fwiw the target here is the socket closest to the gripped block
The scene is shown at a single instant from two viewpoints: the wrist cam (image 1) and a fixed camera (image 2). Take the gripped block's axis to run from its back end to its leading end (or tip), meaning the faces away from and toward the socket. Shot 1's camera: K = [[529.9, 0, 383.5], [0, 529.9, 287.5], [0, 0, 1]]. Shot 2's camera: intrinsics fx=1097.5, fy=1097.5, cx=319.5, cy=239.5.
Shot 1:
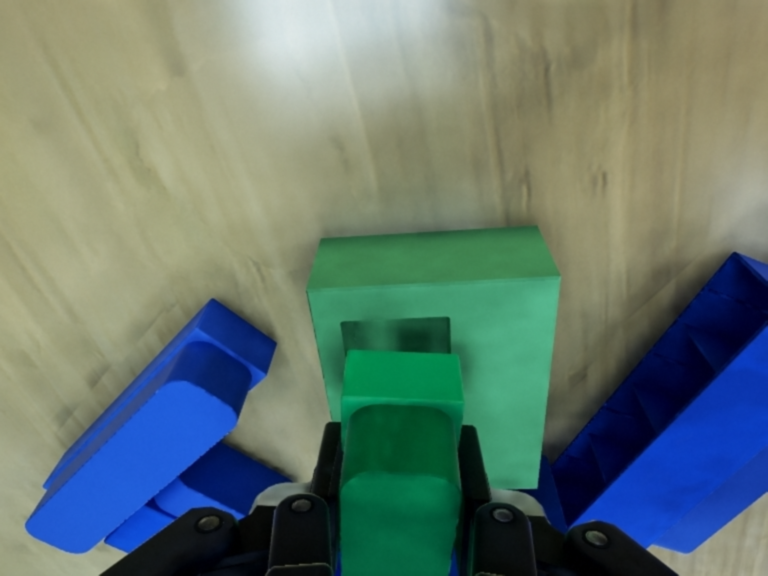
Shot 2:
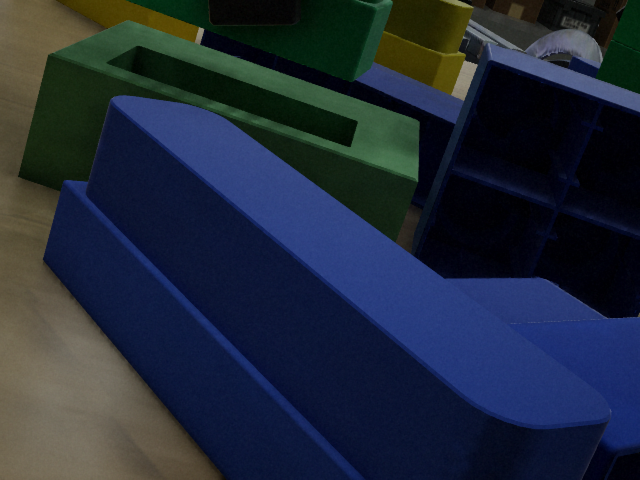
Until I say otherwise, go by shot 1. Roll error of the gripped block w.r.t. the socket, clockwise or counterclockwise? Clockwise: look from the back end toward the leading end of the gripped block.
clockwise
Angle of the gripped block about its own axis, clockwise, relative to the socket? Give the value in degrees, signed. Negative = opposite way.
6
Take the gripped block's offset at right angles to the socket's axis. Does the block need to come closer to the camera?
No.
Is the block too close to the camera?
Yes.
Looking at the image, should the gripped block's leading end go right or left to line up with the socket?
right
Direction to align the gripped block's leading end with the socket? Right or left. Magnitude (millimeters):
1 mm right
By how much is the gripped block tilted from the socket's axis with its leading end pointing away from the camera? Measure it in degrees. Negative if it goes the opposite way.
0
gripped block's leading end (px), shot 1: (398, 430)
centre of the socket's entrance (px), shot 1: (401, 397)
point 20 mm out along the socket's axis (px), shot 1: (401, 444)
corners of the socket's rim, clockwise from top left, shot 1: (339, 321), (450, 316), (453, 460), (362, 462)
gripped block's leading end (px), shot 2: (249, 34)
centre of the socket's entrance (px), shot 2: (238, 93)
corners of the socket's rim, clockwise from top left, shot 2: (104, 63), (138, 45), (358, 121), (350, 147)
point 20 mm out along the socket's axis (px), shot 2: (260, 21)
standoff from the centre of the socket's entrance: 16 mm
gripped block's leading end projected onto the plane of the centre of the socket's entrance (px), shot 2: (231, 92)
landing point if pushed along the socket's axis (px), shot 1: (398, 393)
